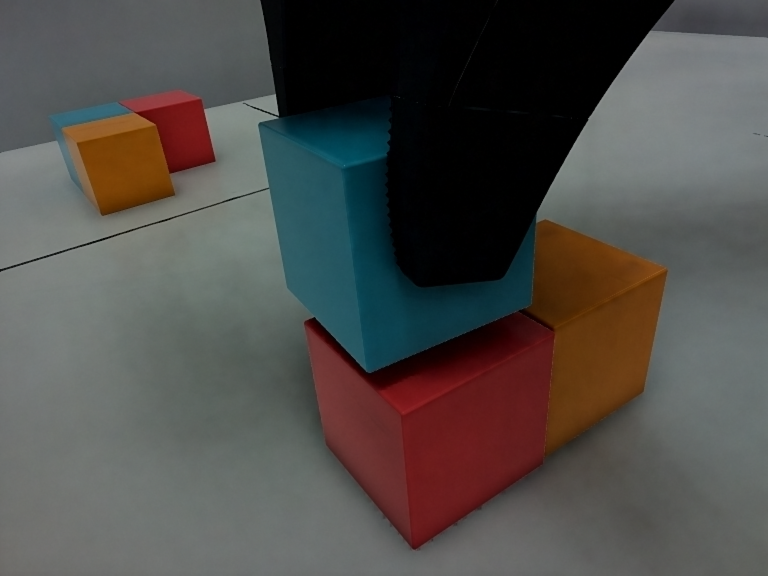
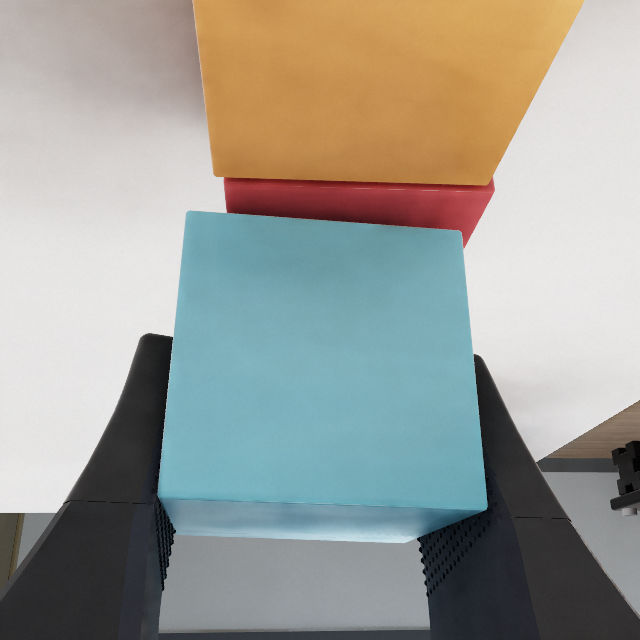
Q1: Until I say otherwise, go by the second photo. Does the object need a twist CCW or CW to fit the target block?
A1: It needs a 3.9° twist CCW.
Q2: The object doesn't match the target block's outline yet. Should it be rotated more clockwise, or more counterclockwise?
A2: It should be rotated more counterclockwise.
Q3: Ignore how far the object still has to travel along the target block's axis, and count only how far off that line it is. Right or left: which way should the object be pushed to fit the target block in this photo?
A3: It should be pushed to the right.
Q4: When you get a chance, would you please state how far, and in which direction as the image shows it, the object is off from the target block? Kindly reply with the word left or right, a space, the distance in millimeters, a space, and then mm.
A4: left 7 mm
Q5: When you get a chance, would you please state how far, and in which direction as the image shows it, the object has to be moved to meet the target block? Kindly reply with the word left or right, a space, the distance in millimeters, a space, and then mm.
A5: right 7 mm
